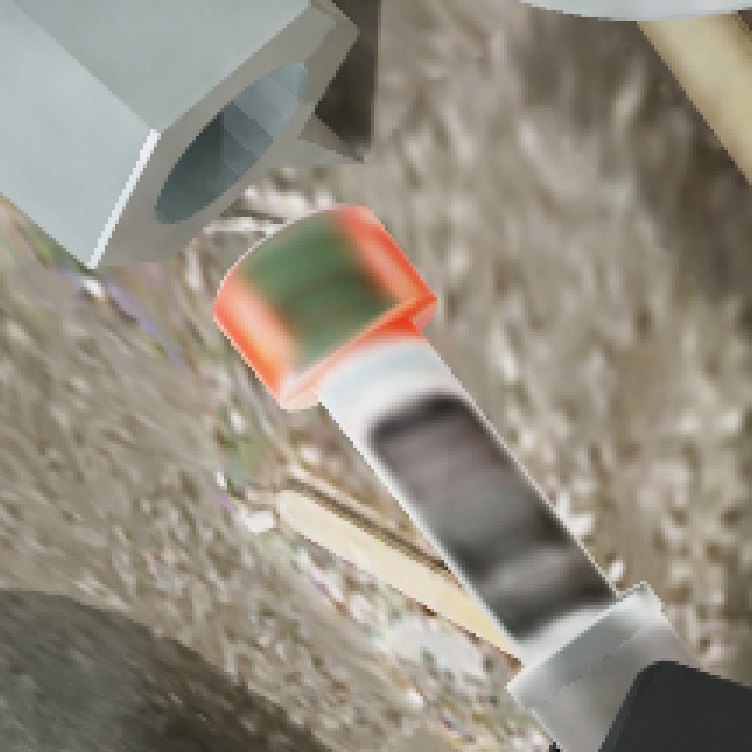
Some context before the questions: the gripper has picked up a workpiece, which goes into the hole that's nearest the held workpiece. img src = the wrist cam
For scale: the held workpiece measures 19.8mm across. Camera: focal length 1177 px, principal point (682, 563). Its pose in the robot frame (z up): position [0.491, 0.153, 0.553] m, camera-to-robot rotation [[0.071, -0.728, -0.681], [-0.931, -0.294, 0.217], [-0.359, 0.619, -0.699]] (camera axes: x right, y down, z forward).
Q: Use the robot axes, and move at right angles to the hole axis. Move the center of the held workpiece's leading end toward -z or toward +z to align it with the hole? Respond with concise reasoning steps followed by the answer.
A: Move toward the bottom of the picture ≈ -4.8 mm, along [-0.57, 0.41, 0.71]
Move further from the camera ≈ 3.9 mm, along [-0.58, 0.41, -0.70]
z: -4.8 × 0.71 + 3.9 × -0.7 = -6.1 mm
=> -z
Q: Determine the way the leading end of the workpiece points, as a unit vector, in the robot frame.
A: [0.58, 0.78, -0.23]
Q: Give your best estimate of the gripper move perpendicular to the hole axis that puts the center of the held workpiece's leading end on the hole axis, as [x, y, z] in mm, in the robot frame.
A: [0.5, -0.3, -6.2]
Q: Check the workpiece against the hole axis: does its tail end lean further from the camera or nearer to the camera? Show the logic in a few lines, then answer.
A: If it were straight, the workpiece would be seen about 80° from end-on
It's seen about 71° from end-on
Its tail end leans 80 - 71 = 9° nearer to the camera, so its leading end points further from the camera
=> nearer
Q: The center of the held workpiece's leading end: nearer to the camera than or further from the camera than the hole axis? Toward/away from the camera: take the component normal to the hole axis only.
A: nearer
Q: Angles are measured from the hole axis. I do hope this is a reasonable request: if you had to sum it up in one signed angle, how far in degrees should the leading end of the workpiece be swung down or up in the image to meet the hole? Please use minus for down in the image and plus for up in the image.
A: -10°
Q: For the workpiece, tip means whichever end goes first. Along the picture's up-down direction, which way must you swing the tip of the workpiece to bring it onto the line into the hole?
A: Downward
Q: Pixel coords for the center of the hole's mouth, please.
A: (233, 145)
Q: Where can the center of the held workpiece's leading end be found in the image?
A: (287, 257)
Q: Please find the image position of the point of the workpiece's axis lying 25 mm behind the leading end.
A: (433, 447)
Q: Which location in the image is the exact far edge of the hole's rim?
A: (252, 165)
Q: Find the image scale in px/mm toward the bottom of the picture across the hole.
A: 9.4
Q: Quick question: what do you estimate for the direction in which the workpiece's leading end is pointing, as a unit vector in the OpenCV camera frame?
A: [-0.60, -0.80, -0.06]
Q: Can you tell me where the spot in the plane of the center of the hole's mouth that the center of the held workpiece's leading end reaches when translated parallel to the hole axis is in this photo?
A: (194, 171)
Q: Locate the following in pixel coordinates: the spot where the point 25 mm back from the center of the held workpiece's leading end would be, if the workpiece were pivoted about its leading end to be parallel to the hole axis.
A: (466, 420)
